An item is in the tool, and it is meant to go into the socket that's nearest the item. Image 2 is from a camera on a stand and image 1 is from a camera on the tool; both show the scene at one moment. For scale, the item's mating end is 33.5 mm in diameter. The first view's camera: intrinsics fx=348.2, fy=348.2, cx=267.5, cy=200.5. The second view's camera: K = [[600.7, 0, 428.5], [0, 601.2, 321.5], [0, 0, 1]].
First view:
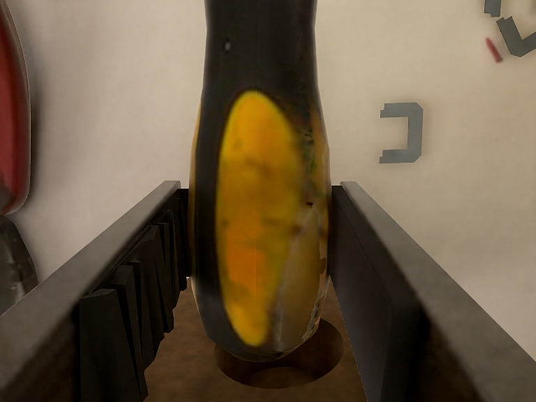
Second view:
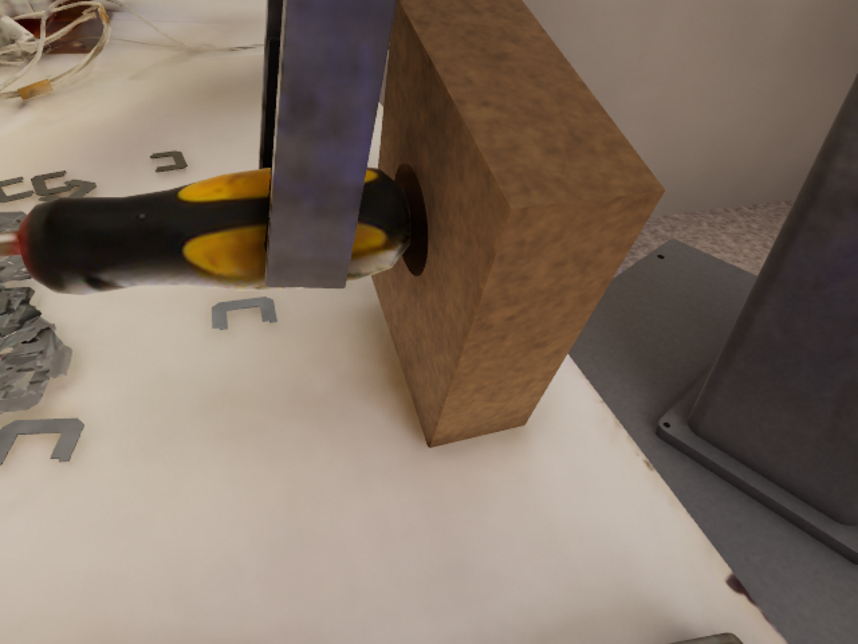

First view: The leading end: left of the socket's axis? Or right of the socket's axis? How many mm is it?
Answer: Left, 4.8 mm
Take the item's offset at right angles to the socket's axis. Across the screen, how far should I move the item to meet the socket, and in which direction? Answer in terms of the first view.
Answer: 4.8 mm to the right
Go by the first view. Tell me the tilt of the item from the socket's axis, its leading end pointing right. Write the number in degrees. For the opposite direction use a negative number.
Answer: -5
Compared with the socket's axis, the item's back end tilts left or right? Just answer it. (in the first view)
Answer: Right
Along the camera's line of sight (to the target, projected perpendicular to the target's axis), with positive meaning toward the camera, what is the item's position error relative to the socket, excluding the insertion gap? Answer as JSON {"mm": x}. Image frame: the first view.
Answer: {"mm": 3.7}
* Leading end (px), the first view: [260, 344]
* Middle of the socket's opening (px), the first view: [278, 342]
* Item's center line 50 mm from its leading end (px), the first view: [262, 146]
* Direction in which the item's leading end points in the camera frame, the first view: [-0.02, 0.99, 0.16]
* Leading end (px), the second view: [406, 217]
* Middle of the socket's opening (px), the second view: [409, 220]
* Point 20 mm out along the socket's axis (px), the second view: [344, 228]
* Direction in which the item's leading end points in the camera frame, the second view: [0.97, -0.13, 0.22]
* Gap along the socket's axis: 2.4 mm
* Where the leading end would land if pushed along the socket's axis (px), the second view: [414, 216]
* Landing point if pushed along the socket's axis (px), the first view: [260, 352]
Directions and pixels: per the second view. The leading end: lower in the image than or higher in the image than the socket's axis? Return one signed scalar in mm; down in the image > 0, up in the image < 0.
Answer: -0.9
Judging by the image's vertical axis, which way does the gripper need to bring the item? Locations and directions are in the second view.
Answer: Down
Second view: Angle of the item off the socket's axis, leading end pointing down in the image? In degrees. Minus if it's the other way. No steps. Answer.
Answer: +2
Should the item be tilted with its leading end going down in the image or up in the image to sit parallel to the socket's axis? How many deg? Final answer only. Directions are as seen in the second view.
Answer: Up, 2 degrees
